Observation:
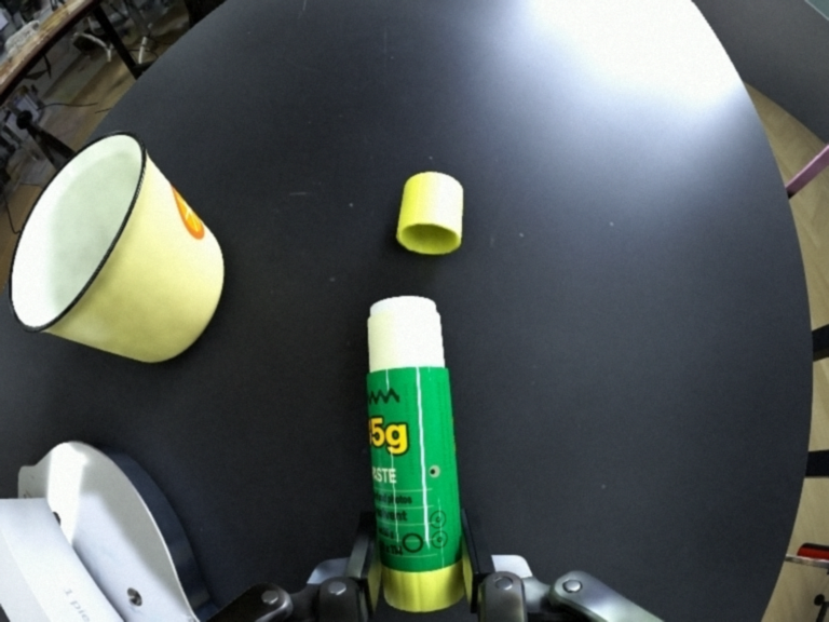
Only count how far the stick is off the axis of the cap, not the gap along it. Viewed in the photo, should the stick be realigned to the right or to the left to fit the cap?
Right

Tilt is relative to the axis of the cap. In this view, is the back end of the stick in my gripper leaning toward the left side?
No

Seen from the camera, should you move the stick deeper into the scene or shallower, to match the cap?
Deeper

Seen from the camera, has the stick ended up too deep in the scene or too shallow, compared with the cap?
Too shallow

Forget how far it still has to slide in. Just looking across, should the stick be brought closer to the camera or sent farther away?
farther away
